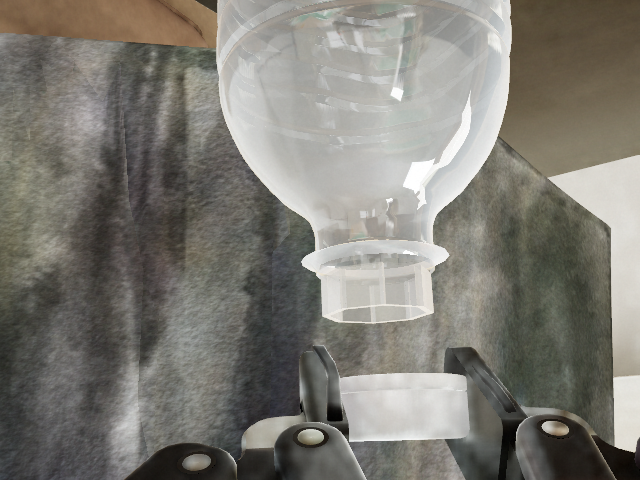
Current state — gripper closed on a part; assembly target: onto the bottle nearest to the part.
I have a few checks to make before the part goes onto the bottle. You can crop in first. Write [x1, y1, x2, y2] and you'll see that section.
[200, 200, 480, 480]
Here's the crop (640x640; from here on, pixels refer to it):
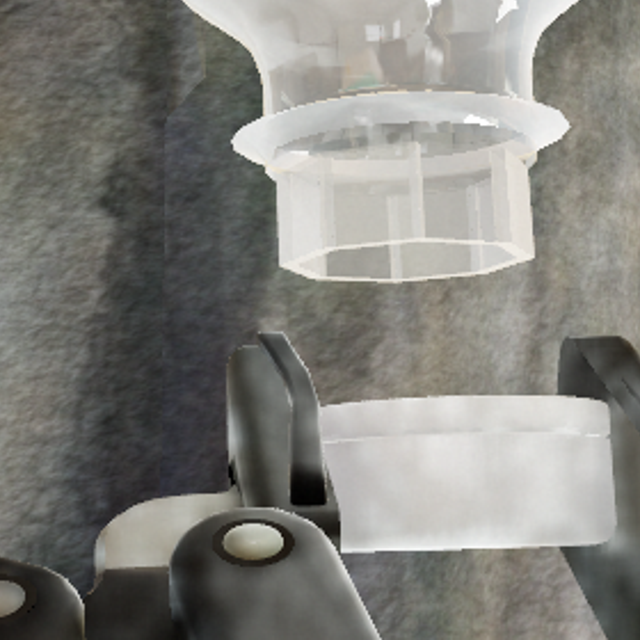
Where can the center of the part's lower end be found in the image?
(449,410)
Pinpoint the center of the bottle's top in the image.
(408,262)
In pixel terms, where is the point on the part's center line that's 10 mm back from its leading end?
(455,522)
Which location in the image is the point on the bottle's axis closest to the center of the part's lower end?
(416,408)
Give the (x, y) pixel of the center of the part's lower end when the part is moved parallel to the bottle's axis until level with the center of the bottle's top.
(440,266)
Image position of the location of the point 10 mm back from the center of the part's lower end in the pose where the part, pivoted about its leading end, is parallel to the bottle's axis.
(456,522)
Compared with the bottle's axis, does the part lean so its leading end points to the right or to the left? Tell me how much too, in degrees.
right, 1°
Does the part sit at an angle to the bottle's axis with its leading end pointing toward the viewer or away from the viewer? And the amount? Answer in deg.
0°
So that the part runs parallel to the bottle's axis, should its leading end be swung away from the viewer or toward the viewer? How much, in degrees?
0°
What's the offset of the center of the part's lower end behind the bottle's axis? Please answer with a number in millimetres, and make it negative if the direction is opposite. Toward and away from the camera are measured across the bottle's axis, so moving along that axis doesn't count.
4
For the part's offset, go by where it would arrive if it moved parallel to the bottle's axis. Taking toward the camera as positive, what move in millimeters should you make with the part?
4 mm
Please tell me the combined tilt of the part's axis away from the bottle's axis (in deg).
1°
